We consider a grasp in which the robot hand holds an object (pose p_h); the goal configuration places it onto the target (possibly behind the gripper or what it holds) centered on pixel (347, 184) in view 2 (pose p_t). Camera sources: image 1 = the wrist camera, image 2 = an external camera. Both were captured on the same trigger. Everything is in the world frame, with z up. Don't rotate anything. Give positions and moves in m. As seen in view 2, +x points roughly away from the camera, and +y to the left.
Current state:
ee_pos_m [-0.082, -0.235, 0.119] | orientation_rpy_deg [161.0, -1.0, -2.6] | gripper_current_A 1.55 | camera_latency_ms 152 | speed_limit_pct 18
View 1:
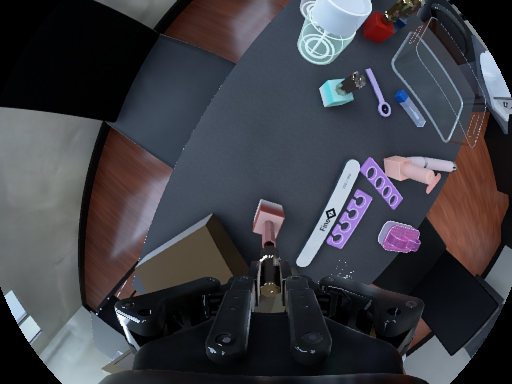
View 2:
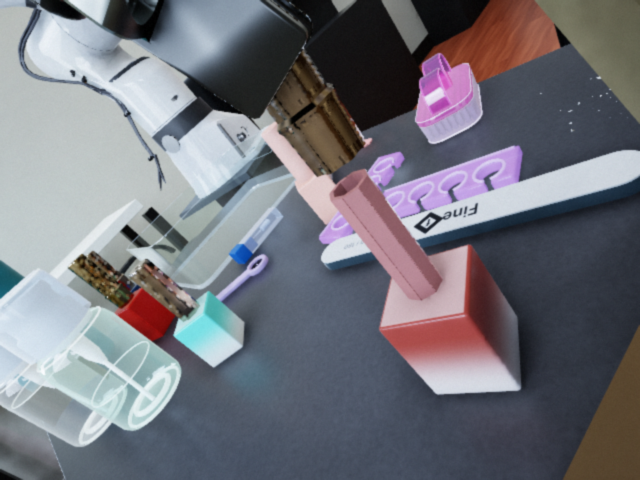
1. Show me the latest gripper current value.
1.55 A
